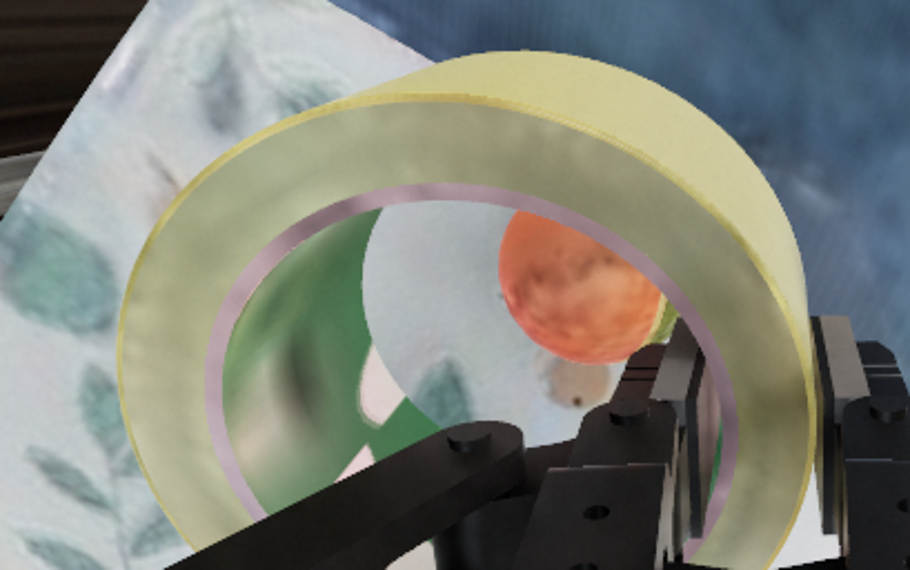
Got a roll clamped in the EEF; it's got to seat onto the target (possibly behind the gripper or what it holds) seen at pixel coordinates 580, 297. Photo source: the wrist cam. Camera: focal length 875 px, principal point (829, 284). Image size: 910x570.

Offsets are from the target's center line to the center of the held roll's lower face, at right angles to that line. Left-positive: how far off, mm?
1.1 mm
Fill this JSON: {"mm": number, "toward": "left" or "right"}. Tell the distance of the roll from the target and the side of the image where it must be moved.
{"mm": 1.1, "toward": "right"}
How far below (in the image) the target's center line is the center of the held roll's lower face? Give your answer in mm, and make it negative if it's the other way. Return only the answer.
-3.4
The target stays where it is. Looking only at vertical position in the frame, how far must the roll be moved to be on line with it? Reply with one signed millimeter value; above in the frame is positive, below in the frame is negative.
-3.4 mm
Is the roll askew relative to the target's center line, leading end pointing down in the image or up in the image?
up
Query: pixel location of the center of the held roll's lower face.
(552, 312)
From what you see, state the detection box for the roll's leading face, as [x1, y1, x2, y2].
[284, 50, 807, 524]
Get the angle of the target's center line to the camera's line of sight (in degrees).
22
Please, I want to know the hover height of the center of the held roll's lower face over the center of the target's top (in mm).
19.9
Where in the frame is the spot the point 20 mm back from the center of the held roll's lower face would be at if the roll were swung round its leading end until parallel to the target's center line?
(525, 348)
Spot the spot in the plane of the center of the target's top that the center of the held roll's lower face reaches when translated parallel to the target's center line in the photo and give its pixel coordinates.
(574, 283)
